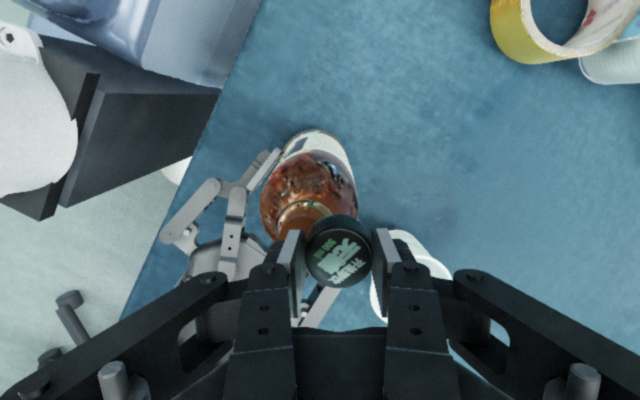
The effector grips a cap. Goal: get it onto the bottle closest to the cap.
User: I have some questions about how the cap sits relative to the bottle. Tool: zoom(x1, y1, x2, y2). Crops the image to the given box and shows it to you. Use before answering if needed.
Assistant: zoom(250, 140, 470, 360)
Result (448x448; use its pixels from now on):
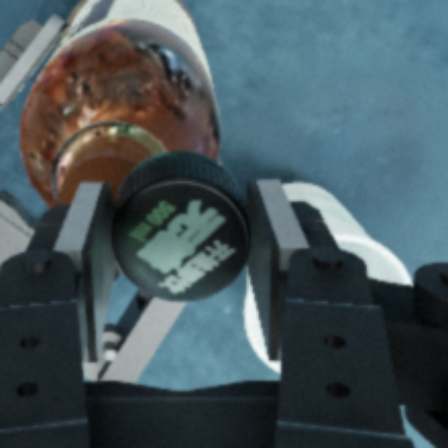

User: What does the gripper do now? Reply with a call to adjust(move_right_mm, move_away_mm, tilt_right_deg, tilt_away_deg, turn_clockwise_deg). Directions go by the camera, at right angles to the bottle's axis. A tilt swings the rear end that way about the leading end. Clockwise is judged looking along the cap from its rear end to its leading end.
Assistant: adjust(-16.8, 1.9, 0, 0, 0)

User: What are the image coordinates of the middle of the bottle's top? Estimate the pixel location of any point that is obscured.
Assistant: (109,204)

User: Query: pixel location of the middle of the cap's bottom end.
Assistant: (179,211)

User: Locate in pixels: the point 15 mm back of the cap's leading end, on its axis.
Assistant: (179,240)

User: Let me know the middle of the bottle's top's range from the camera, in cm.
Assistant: 17.2 cm

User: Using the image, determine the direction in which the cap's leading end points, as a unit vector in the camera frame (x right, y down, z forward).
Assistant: [0.05, -0.29, 0.96]

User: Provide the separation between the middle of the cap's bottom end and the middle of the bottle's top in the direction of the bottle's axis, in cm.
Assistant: 0.4 cm

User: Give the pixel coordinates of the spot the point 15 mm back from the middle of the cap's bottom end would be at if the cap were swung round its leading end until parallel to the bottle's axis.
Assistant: (179,239)

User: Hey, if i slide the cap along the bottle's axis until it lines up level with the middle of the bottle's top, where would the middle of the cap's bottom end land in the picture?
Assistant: (179,205)
